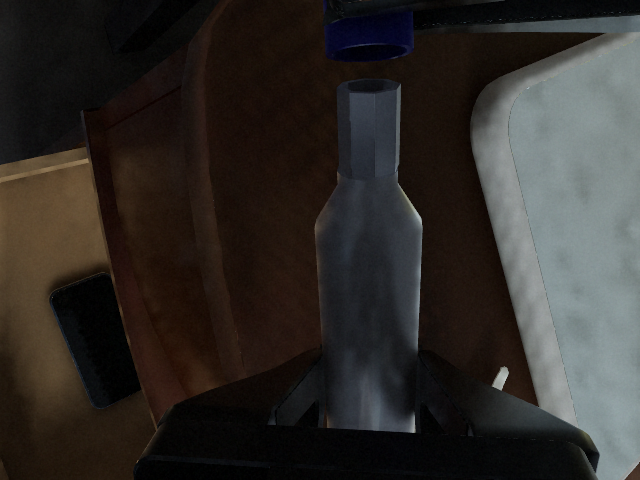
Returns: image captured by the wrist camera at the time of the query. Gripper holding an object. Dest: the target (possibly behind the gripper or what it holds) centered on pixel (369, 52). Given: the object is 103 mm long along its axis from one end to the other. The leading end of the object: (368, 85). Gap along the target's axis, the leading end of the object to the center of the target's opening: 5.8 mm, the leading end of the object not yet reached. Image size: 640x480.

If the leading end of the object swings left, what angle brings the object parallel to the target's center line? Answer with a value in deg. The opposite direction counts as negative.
1.3
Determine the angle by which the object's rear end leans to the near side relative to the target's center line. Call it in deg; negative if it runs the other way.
-21.7
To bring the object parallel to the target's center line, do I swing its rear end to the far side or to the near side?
near side
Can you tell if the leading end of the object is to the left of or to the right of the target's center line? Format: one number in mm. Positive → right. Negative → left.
-0.3
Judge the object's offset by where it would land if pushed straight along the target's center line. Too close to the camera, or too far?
Too far.
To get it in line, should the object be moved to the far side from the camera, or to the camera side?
To the camera side, 4.5 mm.
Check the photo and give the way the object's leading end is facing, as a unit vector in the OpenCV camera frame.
[-0.05, -0.87, -0.48]
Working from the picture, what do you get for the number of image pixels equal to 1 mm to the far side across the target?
1.0
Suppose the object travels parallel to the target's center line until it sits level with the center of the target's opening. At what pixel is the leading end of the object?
(367, 57)
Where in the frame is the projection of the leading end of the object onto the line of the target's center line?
(370, 82)
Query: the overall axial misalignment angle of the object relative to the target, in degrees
21.8
